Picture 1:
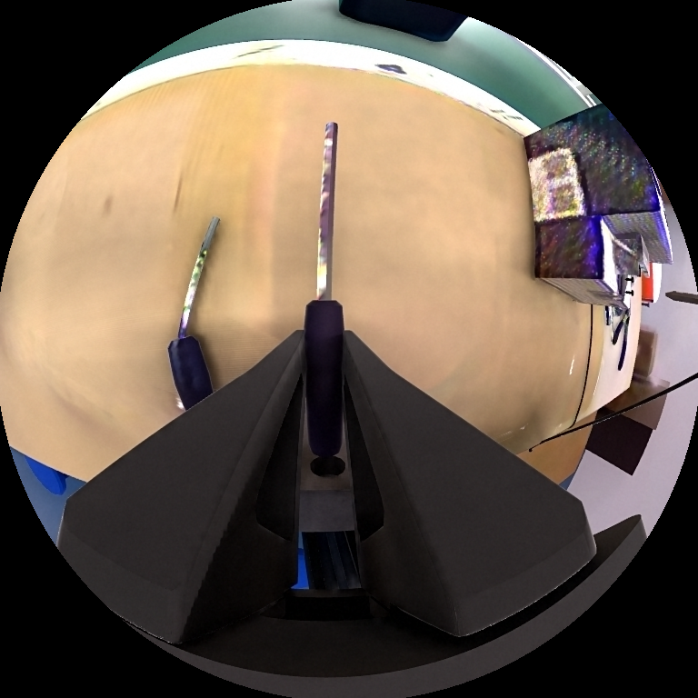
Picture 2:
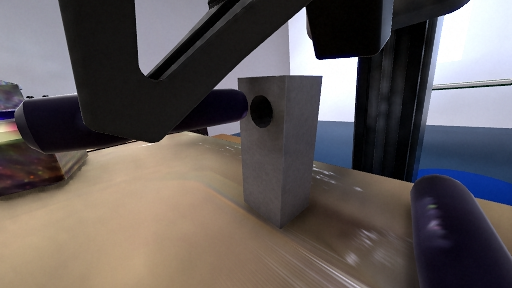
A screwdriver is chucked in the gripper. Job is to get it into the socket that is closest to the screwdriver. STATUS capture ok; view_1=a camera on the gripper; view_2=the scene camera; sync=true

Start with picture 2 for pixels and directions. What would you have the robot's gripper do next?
Shift the screwdriver 4.3 mm down in the image and 1.5 mm away from the camera. Then slide it straight in.
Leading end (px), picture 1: [325, 450]
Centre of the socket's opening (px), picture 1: [327, 465]
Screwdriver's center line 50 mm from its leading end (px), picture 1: [324, 318]
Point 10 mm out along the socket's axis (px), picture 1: [327, 447]
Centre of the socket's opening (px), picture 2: [260, 112]
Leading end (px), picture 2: [241, 104]
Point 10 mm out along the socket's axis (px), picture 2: [243, 114]
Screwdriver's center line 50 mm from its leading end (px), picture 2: [69, 128]
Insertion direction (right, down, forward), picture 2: [0.74, -0.24, 0.63]
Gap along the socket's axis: 11.4 mm
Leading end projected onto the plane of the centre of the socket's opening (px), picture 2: [261, 102]
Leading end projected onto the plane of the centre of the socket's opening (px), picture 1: [326, 472]

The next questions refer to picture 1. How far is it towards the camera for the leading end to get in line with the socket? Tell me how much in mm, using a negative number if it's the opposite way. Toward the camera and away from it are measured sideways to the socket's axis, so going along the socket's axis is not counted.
-4.5

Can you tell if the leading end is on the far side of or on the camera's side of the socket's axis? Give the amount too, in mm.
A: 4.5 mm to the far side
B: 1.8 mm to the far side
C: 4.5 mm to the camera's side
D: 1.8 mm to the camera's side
C
